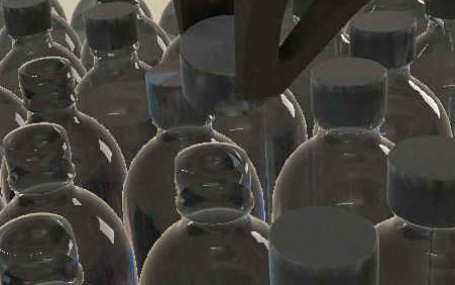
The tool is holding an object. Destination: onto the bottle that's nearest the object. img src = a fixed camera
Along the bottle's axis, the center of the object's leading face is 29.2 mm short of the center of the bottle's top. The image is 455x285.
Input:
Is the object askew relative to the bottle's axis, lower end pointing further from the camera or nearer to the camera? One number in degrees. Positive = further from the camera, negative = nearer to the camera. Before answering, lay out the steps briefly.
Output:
Lower end at (227, 85)
10 mm back along its center line: (226, 60)
If it were straight, that would be at (225, 55)
The difference has a component of 3.8 px nearer to the camera
At about 1.25 px/mm, that's 3.8 / 1.25 = 3.0 mm
Its top leans asin(3.0 / 10) = 17° that way, so its lower end points further from the camera
=> 17
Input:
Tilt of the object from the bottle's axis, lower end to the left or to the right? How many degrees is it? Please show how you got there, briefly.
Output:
Lower end at (227, 85)
10 mm back along its center line: (226, 60)
If it were straight, that would be at (225, 55)
The difference has a component of 0.9 px to the right
At about 3.35 px/mm, that's 0.9 / 3.35 = 0.3 mm
Its top leans asin(0.3 / 10) = 2° that way, so its lower end points to the left
=> 2° left
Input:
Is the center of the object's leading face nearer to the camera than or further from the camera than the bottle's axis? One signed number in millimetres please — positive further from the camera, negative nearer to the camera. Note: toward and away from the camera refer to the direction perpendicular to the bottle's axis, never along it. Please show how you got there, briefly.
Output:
Lower end at (227, 85), bottle at (211, 159)
Gap along the axis ≈ 29.2 mm
Pushed straight on, it lands at (233, 166)
Its miss has a component of 9.2 px nearer to the camera
Scale that way ≈ 1.51 px/mm
Offset = 9.2 / 1.51 = 6.1 mm
=> -6.1
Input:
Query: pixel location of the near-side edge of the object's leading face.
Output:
(229, 116)
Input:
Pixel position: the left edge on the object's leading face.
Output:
(181, 88)
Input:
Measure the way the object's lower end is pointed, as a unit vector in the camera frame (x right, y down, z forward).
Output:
[0.15, 0.73, 0.66]
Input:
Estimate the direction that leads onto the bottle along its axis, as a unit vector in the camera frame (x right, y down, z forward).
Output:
[0.14, 0.90, 0.41]
